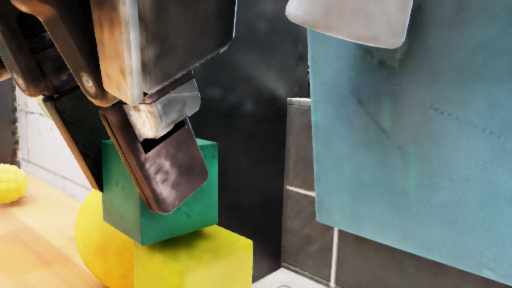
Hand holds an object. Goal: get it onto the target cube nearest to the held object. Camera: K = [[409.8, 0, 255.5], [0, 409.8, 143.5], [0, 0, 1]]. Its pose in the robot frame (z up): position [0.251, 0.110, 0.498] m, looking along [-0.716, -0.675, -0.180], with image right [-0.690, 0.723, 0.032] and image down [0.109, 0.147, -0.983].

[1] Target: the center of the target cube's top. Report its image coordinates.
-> (194, 238)
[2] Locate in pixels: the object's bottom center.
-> (160, 222)
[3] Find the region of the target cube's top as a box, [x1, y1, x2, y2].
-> [132, 216, 255, 267]
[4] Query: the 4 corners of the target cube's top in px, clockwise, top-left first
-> (132, 237), (201, 216), (255, 239), (184, 267)
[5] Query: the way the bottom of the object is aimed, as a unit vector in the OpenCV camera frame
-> [-0.02, 0.99, 0.17]
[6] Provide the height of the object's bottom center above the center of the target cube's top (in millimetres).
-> 3
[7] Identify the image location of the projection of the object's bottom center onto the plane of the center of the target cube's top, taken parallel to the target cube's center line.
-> (160, 230)
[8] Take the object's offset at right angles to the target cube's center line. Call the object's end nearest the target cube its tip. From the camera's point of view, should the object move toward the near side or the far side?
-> Toward the near side.
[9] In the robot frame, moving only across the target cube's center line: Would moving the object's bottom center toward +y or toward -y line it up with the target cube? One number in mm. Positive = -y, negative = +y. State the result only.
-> -14
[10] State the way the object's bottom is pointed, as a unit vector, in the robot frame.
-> [0.00, 0.02, -1.00]
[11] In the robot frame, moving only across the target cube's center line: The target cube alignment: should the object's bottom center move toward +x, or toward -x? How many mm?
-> 4 mm -x
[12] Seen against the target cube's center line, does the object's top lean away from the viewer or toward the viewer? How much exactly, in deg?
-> 1° away
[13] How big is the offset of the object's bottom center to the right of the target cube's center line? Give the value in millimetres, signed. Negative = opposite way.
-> -12
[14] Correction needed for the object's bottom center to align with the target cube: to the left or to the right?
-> Right
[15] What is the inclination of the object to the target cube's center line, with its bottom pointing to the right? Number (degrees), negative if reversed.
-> 1
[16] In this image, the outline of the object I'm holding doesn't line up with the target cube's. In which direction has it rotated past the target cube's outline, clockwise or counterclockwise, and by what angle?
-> Clockwise, 3°.
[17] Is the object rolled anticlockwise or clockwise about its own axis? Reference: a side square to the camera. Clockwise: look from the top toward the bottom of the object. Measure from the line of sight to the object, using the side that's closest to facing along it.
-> Anticlockwise
